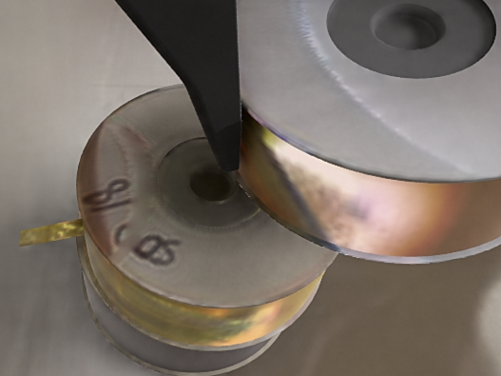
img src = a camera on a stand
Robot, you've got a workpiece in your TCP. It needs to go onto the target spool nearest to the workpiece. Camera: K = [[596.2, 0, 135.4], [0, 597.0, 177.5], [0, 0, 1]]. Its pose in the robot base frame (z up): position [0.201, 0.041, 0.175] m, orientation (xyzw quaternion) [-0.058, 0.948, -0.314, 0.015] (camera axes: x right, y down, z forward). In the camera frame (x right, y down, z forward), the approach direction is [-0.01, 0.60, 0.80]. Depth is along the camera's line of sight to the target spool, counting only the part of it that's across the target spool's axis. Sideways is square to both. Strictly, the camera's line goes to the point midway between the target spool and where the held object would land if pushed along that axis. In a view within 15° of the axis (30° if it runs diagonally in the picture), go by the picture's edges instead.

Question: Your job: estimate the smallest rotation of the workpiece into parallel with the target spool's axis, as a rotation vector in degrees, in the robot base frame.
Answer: [2, -9, 0]
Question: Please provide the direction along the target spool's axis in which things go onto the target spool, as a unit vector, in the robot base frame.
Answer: [0.00, 0.00, -1.00]
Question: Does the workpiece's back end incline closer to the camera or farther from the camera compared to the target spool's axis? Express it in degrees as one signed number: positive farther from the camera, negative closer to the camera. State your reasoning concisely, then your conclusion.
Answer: Bottom at [381, 119]
20 mm back along its center line: [400, 49]
If it were straight, that would be at [417, 47]
The difference has a component of 5.2 px closer to the camera
At about 3.38 px/mm, that's 5.2 / 3.38 = 1.5 mm
Its back end leans asin(1.5 / 20) = 4° that way, so its bottom points farther from the camera
Final answer: -4
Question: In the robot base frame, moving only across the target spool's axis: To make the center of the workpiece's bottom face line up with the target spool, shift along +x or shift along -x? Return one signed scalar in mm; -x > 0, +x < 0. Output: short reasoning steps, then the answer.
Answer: Move right ≈ -31.5 mm, along [-0.96, 0.27, 0.00]
Move farther from the camera ≈ -10.2 mm, along [-0.27, -0.96, 0.00]
x: -31.5 × -0.96 + -10.2 × -0.27 = 33.0 mm
Final answer: -33.0
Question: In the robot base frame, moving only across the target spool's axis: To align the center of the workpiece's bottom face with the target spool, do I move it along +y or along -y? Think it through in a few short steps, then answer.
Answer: Move right ≈ -31.5 mm, along [-0.96, 0.27, 0.00]
Move farther from the camera ≈ -10.2 mm, along [-0.27, -0.96, 0.00]
y: -31.5 × 0.27 + -10.2 × -0.96 = 1.3 mm
Final answer: +y
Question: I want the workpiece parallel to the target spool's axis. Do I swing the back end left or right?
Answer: right
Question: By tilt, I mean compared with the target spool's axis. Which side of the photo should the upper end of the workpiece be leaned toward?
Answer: The right.
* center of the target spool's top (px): [213, 179]
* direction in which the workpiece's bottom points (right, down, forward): [0.15, 0.58, 0.80]
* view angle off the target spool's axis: 37°
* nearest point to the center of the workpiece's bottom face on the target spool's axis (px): [226, 108]
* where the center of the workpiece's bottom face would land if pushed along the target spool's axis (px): [346, 188]
